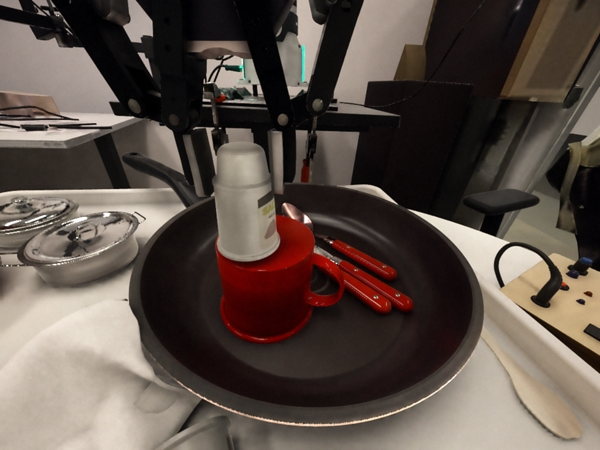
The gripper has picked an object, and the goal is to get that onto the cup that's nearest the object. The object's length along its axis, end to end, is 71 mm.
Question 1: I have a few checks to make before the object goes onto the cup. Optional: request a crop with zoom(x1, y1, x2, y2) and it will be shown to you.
zoom(50, 140, 330, 420)
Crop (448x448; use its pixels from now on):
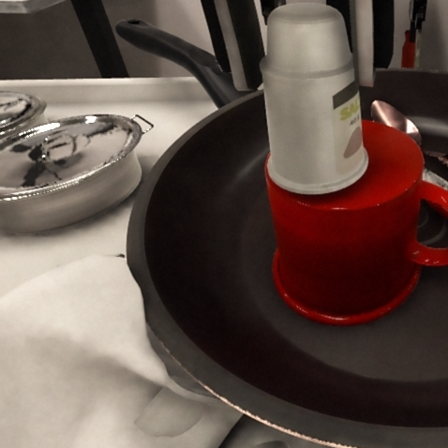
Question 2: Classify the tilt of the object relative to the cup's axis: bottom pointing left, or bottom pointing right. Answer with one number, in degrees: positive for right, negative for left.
0
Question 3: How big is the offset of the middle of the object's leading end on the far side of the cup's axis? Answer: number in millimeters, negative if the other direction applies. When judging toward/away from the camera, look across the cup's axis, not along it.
-11.9
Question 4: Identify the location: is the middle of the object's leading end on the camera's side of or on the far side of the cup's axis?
camera's side
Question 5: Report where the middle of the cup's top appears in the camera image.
(346,155)
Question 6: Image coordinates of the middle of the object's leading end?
(319,162)
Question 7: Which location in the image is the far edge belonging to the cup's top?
(342,118)
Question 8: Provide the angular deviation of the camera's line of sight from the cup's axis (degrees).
55 degrees
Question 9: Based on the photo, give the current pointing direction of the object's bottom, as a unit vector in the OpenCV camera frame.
[-0.04, 0.85, 0.53]
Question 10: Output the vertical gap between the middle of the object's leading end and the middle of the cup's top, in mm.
5.4 mm
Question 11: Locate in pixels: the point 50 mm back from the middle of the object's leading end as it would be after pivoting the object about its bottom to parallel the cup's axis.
(310,62)
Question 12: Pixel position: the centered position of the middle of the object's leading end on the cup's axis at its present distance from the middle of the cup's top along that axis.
(346,147)
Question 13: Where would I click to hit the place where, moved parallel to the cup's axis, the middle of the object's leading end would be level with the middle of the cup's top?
(320,171)
